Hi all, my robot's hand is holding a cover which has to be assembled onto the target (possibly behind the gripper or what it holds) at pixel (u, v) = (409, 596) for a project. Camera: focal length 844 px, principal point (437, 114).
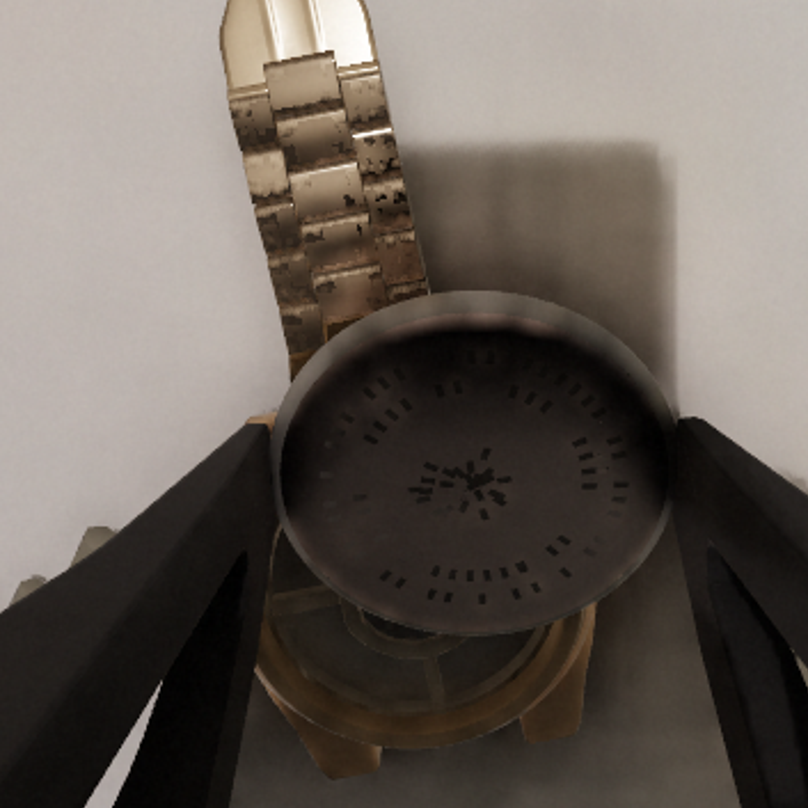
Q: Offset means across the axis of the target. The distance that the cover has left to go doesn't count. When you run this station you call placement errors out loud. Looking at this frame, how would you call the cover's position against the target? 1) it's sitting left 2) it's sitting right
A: 2
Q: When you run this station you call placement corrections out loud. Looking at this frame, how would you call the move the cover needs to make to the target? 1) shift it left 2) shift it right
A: 1
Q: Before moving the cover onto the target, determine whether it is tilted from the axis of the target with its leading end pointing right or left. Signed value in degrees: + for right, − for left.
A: 0.7
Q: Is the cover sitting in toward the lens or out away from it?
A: in
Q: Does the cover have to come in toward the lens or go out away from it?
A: out
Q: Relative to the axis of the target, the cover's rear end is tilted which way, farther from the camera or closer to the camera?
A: Farther
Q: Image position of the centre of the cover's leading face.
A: (473, 470)
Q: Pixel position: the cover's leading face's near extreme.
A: (474, 288)
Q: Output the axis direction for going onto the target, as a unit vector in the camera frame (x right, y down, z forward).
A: [0.00, -0.14, 0.99]
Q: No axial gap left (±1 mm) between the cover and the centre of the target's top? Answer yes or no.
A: No
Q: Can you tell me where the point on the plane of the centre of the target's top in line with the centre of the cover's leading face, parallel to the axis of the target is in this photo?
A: (470, 430)
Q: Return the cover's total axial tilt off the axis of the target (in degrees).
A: 9.5 degrees
